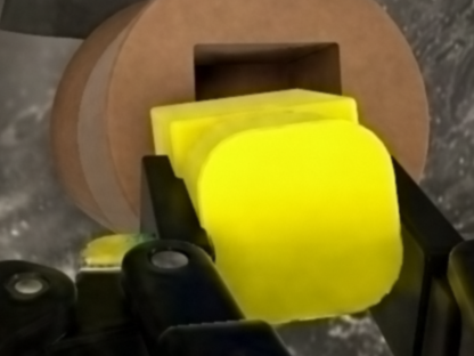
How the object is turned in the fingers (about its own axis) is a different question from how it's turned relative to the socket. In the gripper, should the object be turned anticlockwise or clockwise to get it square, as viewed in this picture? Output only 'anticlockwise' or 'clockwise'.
clockwise
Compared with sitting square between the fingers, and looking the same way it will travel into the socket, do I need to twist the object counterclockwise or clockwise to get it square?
clockwise
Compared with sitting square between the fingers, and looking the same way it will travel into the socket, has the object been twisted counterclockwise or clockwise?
counterclockwise
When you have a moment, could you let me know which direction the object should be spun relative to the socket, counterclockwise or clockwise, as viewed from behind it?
Clockwise
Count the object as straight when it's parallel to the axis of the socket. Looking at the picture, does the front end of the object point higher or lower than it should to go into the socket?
higher
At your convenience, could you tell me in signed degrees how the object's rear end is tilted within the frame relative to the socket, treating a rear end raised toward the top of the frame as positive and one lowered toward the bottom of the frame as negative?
-8°
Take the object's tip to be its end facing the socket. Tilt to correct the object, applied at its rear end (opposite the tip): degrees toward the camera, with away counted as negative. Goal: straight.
-8°
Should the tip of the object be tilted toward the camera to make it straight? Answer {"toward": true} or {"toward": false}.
{"toward": true}
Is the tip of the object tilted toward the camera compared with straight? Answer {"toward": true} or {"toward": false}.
{"toward": false}
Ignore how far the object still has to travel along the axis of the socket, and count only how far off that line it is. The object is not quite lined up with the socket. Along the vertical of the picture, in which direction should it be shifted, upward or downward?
Upward
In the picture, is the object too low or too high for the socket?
It's too low in the picture.
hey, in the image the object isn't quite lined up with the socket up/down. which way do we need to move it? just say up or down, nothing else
up
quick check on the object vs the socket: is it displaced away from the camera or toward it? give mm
toward the camera, 11.3 mm
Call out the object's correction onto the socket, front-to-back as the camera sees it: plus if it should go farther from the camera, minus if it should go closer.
+11.3 mm
